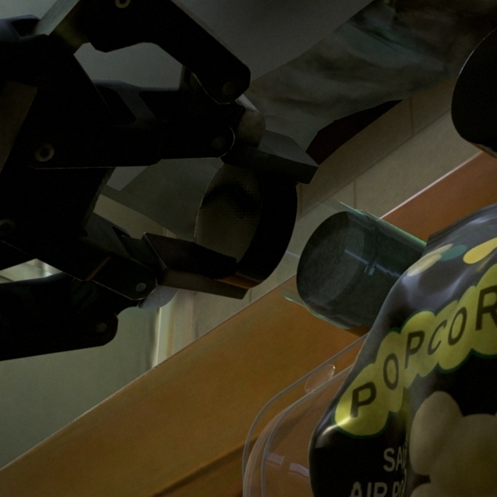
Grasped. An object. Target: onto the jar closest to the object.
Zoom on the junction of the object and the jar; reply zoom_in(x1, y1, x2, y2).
zoom_in(160, 120, 420, 380)
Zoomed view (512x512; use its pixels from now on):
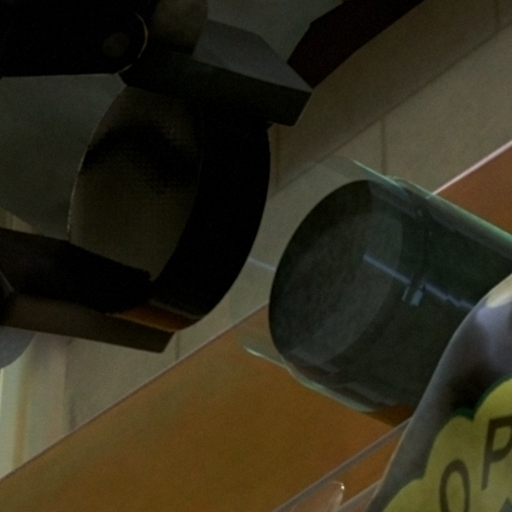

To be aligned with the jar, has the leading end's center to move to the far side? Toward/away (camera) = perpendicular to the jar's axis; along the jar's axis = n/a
Yes

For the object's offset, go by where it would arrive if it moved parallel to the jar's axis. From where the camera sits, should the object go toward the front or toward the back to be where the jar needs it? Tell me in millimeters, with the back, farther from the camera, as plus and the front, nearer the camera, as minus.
+4.5 mm

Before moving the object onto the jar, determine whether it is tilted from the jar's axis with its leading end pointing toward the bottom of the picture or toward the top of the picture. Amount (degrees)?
Up, 8°
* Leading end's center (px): (196, 206)
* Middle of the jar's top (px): (333, 271)
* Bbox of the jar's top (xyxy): [267, 179, 403, 366]
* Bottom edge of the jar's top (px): (288, 362)
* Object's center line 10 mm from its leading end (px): (148, 191)
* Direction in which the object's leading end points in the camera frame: [0.83, 0.24, 0.50]

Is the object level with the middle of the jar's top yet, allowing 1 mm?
No
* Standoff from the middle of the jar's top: 34.4 mm
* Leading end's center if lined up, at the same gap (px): (186, 198)
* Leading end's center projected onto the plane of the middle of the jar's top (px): (344, 279)
